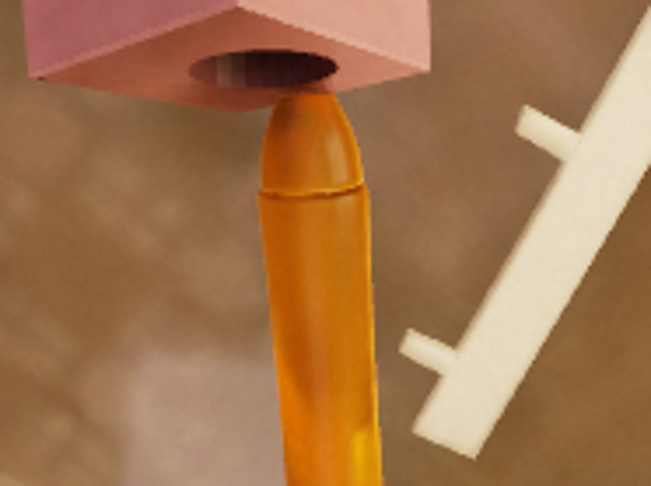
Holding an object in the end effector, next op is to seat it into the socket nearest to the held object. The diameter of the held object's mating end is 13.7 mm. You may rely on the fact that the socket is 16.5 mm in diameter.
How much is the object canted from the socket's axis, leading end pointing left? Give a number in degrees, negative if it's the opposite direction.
+1
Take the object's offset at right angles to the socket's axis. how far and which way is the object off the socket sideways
4.6 mm right
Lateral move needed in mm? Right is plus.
-4.6 mm
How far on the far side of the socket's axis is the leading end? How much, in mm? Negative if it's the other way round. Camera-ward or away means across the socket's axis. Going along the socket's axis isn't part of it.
+5.0
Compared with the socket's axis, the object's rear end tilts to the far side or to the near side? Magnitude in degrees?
far side, 14°
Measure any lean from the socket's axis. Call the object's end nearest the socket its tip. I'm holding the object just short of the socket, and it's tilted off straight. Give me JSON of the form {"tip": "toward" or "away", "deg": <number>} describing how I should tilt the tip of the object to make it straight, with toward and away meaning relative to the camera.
{"tip": "away", "deg": 14}
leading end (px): (305, 93)
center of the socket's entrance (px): (263, 71)
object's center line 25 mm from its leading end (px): (320, 293)
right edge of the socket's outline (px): (338, 68)
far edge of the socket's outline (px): (266, 88)
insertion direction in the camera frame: [-0.05, -1.00, -0.07]
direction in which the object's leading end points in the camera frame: [-0.06, -0.95, -0.32]
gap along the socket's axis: 1.5 mm
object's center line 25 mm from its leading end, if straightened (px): (317, 303)
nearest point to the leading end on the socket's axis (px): (264, 85)
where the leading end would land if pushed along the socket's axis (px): (304, 80)
